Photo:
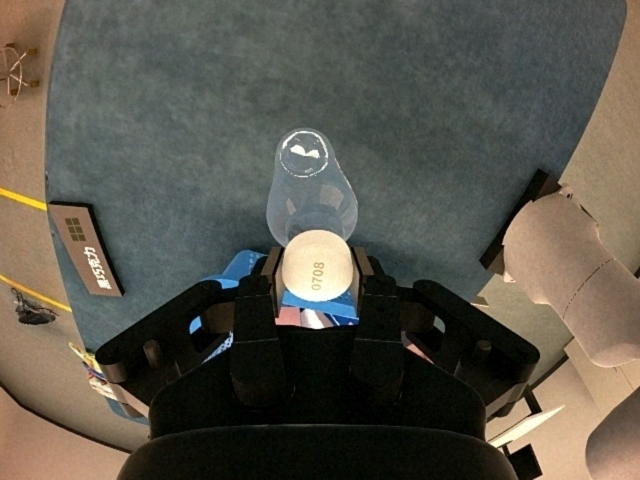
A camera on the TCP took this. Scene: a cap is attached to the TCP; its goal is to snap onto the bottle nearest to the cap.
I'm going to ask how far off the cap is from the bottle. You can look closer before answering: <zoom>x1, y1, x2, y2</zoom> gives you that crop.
<zoom>250, 190, 370, 310</zoom>
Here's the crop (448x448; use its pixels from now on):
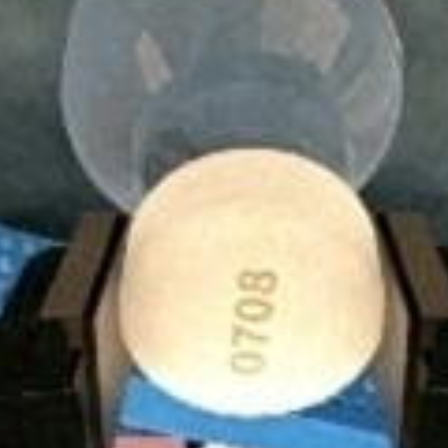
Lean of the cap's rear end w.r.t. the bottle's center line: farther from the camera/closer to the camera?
closer
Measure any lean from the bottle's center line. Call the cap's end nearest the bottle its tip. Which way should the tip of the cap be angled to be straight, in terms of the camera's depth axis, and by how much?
Toward the camera, 3°
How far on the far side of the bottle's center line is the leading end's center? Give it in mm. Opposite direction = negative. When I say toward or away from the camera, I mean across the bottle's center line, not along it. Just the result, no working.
5
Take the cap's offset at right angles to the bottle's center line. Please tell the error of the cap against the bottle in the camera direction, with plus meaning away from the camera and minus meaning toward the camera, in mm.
+5 mm
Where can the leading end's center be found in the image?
[251, 252]
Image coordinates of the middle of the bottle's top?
[249, 209]
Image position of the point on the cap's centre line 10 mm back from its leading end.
[252, 294]
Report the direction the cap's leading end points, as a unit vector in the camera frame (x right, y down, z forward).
[-0.01, -0.53, 0.85]
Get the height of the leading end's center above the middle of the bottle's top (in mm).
4
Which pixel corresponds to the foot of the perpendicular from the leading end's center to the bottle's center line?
[251, 226]
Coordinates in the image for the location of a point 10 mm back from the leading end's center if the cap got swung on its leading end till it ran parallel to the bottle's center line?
[257, 296]
